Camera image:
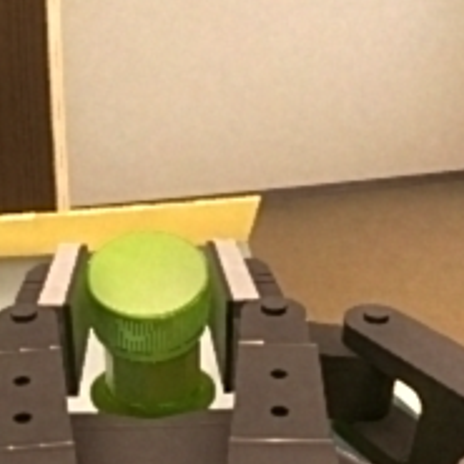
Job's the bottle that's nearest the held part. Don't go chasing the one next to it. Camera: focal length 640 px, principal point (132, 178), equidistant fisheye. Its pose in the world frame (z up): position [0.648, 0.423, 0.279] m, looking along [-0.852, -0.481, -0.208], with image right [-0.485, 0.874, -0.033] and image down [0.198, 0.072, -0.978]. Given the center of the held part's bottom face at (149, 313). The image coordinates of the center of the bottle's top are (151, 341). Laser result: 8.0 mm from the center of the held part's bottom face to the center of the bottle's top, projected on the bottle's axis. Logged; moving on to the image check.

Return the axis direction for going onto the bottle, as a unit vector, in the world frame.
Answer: [0.00, 0.00, -1.00]

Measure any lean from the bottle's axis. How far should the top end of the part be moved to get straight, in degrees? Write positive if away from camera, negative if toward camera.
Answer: +26.3°

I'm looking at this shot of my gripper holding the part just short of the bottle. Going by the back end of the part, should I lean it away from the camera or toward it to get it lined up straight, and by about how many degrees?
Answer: Away from the camera, 26.3°

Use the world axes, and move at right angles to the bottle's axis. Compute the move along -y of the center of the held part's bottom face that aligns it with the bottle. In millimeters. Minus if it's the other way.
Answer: -0.5

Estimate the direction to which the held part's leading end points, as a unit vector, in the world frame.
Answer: [-0.39, -0.20, -0.90]

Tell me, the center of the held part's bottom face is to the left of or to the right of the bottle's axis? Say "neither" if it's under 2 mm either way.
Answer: neither

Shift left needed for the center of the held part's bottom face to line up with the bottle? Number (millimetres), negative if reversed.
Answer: -0.5
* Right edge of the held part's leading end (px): (209, 311)
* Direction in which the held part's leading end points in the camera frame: [0.04, 0.78, 0.62]
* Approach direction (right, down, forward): [0.03, 0.98, 0.21]
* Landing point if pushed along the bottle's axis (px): (149, 341)
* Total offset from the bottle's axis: 0.5 mm
